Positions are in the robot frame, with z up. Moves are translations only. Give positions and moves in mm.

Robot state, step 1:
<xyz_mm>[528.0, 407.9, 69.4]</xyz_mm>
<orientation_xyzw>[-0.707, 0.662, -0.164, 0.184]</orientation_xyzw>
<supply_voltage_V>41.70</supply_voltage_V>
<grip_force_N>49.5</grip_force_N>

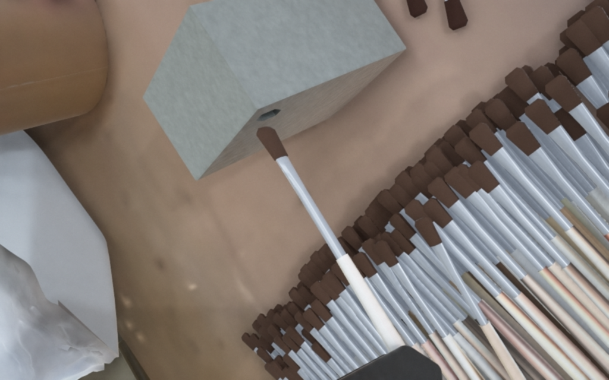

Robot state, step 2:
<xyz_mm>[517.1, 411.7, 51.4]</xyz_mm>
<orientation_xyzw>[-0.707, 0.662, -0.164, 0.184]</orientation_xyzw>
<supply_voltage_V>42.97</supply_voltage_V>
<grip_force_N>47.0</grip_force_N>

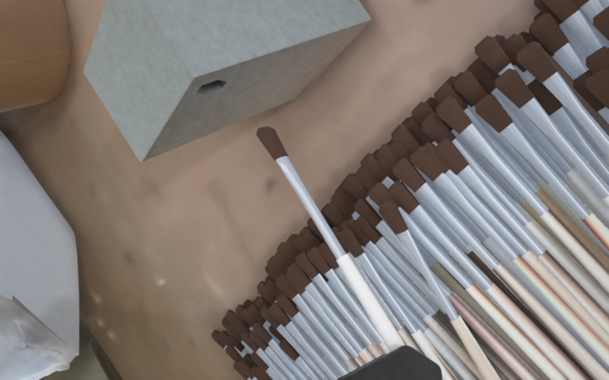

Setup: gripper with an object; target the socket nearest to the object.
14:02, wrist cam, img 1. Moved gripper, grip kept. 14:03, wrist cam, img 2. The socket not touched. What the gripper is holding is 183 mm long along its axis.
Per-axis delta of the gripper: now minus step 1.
[-10.9, 3.8, -18.0]
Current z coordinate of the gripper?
51.4 mm
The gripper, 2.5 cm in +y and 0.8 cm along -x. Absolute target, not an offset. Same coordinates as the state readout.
[509.1, 436.7, 51.4]
